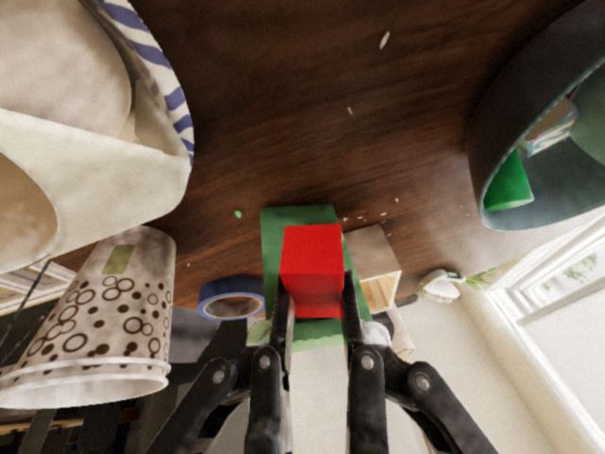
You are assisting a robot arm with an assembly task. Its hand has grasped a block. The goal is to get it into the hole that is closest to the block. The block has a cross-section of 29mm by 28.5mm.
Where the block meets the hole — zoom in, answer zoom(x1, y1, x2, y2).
zoom(250, 210, 390, 350)
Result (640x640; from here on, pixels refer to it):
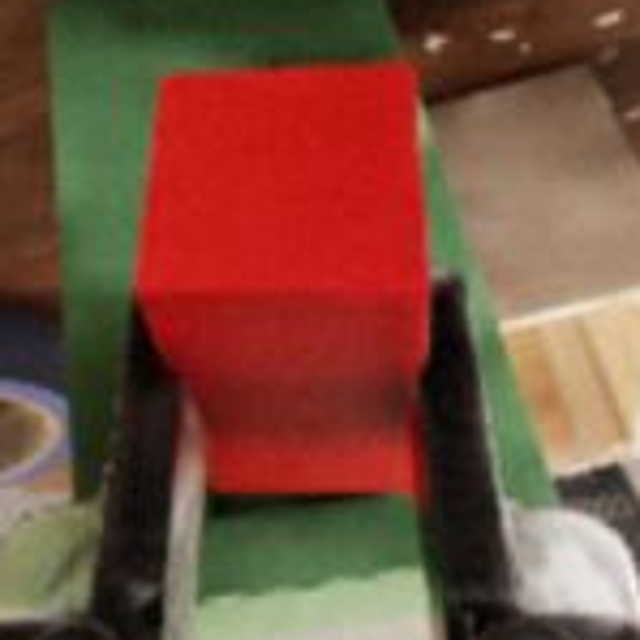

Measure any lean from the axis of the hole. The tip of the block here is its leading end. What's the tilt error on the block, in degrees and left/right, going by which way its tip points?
10.0° right

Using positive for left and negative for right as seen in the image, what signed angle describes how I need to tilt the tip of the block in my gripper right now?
10.0°

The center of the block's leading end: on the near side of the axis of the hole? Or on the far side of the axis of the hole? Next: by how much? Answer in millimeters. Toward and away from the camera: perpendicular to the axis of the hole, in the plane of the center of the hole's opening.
Near side, 3.9 mm

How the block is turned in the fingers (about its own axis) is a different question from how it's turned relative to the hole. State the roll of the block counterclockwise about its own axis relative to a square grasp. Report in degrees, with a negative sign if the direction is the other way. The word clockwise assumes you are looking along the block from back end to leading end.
-0.8

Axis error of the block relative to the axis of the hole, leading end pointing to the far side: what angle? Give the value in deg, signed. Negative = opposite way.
4.1

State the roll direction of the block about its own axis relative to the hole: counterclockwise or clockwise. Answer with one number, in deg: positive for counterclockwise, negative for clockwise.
-11.7

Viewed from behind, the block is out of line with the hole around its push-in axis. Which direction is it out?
Clockwise

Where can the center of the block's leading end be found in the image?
(314, 395)

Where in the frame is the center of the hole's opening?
(301, 393)

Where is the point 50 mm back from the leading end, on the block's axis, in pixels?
(289, 215)

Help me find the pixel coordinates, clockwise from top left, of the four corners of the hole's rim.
(181, 309), (379, 287), (434, 487), (209, 519)

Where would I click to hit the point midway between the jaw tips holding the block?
(301, 307)

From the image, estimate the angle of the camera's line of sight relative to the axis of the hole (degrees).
24.6°

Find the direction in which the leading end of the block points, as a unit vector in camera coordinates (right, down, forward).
[0.11, 0.64, 0.76]

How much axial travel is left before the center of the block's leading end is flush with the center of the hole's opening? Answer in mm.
9.4 mm

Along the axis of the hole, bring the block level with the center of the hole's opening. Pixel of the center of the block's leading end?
(306, 420)
